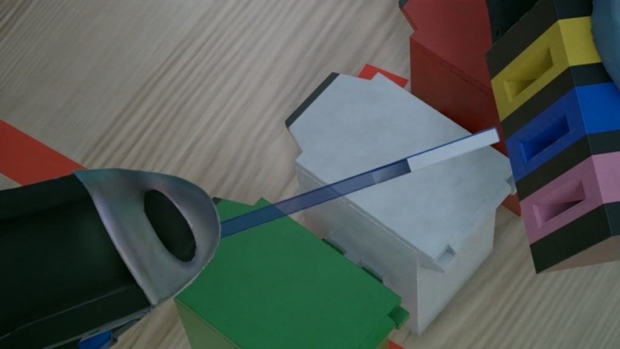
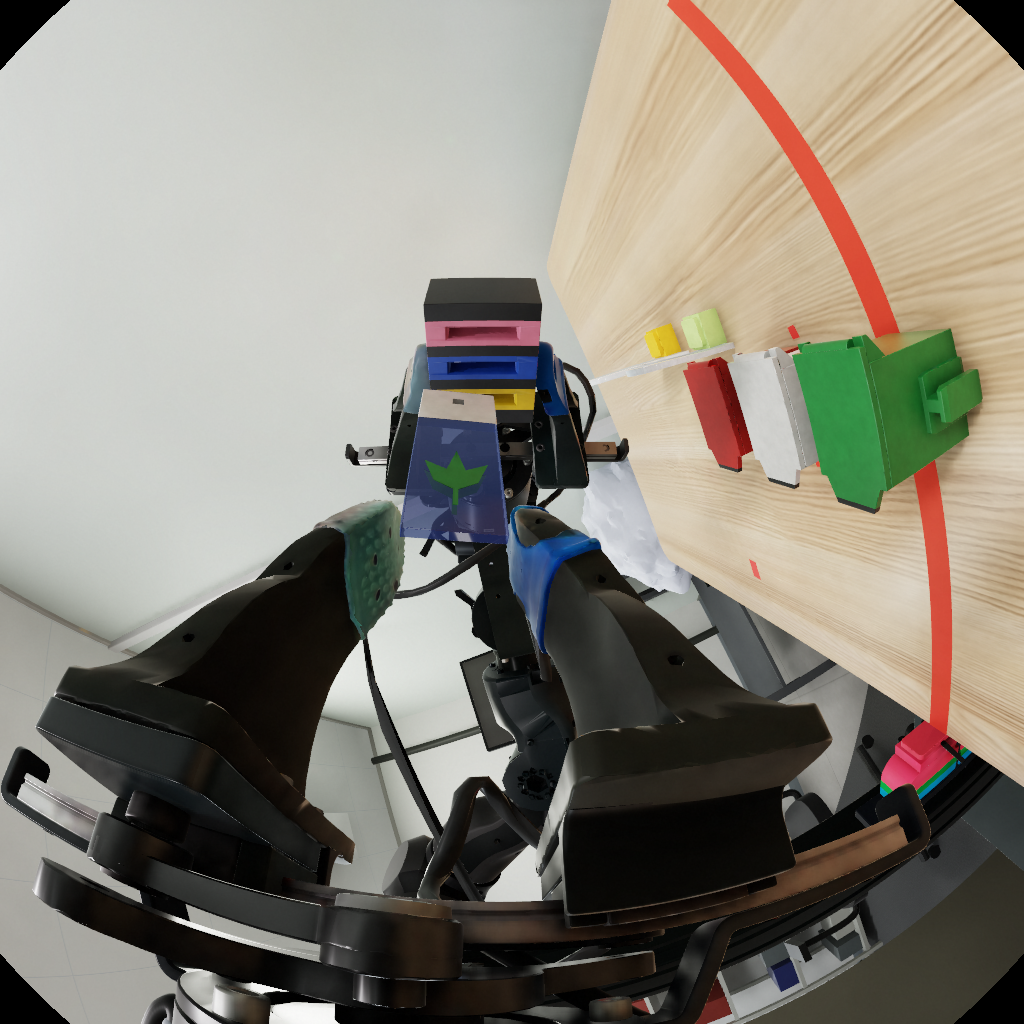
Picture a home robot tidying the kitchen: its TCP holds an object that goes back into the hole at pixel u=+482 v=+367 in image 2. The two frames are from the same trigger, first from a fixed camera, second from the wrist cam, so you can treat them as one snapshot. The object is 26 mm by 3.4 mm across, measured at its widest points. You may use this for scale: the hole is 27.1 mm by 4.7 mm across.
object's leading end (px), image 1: (476, 141)
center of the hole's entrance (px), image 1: (543, 137)
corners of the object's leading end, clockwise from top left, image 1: (454, 142), (495, 126), (501, 140), (459, 155)
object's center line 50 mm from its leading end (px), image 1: (275, 211)
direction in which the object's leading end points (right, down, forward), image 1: [0.91, -0.31, 0.28]
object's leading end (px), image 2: (458, 395)
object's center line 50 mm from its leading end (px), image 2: (455, 473)
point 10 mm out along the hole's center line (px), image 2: (482, 381)
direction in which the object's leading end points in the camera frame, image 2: [-0.08, -0.64, 0.77]
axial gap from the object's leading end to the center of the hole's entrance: 20.6 mm
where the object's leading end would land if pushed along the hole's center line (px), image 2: (460, 366)
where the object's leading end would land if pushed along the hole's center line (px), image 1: (558, 129)
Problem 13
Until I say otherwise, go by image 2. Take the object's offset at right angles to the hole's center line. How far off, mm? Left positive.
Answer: 9.0 mm
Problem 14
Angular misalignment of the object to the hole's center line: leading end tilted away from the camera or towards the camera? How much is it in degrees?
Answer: away, 10°
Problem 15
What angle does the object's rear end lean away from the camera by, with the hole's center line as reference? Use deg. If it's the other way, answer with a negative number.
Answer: -10
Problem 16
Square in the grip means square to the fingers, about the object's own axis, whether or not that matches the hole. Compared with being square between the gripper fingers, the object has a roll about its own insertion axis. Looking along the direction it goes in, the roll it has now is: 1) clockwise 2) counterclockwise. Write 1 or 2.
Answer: 1
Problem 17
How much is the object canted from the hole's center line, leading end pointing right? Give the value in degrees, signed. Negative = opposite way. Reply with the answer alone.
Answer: -1
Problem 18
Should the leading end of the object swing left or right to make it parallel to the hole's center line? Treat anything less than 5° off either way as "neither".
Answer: neither
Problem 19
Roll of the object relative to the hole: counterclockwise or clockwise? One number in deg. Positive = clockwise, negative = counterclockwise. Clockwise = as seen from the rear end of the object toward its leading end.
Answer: 8
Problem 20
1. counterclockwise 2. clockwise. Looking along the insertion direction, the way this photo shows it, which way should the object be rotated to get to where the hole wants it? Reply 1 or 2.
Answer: 1
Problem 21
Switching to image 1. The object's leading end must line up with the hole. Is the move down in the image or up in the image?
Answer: down
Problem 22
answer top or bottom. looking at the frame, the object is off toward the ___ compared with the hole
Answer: top
